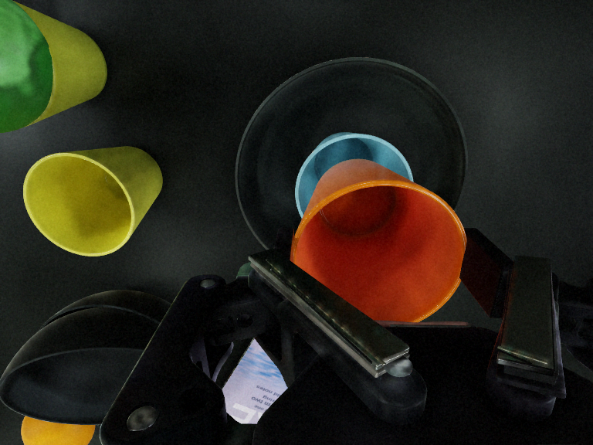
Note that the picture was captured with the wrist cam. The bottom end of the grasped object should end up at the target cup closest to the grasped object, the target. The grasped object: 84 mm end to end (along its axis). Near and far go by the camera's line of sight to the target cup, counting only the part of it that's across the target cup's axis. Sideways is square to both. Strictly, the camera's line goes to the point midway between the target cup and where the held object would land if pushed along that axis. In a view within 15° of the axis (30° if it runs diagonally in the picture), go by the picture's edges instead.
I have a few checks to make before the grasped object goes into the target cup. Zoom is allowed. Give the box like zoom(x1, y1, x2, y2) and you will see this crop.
zoom(260, 90, 480, 310)
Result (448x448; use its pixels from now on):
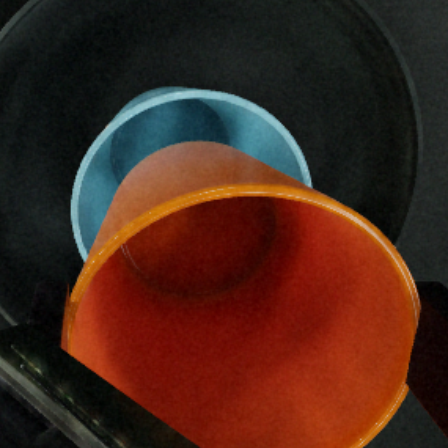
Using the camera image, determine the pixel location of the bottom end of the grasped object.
(193,222)
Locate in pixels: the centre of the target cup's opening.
(190,213)
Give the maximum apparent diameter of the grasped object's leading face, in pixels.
171
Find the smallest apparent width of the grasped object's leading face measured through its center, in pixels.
156
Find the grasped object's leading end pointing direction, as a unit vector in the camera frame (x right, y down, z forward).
[0.04, -0.41, 0.91]
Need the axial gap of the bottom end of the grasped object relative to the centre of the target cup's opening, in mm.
1.4
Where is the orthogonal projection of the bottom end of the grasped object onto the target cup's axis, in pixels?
(191,214)
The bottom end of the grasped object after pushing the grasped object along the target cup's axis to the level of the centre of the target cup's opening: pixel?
(193,221)
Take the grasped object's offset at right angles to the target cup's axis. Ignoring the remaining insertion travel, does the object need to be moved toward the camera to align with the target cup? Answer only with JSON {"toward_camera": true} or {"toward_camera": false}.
{"toward_camera": true}
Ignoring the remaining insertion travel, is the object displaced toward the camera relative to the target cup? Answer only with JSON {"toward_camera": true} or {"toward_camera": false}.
{"toward_camera": false}
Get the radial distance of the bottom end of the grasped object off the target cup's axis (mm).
2.9
